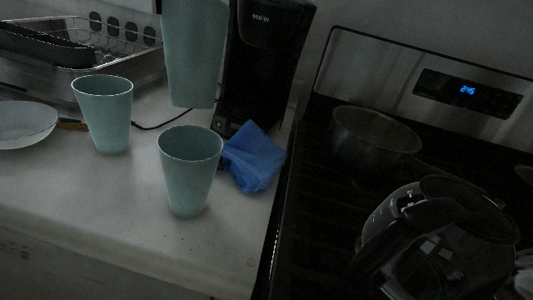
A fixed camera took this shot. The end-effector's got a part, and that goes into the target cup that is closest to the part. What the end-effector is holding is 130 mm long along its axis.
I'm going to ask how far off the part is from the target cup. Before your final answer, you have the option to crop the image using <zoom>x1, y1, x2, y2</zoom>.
<zoom>90, 0, 320, 230</zoom>
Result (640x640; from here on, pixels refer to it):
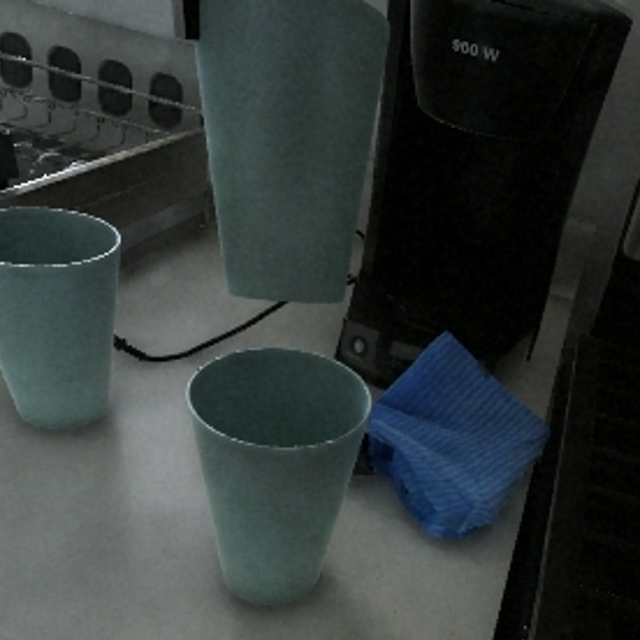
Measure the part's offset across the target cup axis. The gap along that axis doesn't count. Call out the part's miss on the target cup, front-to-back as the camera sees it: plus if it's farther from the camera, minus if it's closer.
+26.3 mm
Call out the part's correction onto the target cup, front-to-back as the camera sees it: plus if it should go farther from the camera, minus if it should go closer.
-26.3 mm
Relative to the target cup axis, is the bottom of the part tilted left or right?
Right
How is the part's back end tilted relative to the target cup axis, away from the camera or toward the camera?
Away
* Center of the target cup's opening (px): [283, 393]
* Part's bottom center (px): [286, 298]
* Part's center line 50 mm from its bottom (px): [288, 194]
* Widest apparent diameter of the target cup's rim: 179 px
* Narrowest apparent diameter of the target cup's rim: 97 px
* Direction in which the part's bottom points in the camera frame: [-0.08, 0.98, 0.20]
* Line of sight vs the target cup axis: 56 degrees
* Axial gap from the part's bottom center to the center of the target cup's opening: 39.1 mm
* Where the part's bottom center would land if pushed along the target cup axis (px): [282, 365]
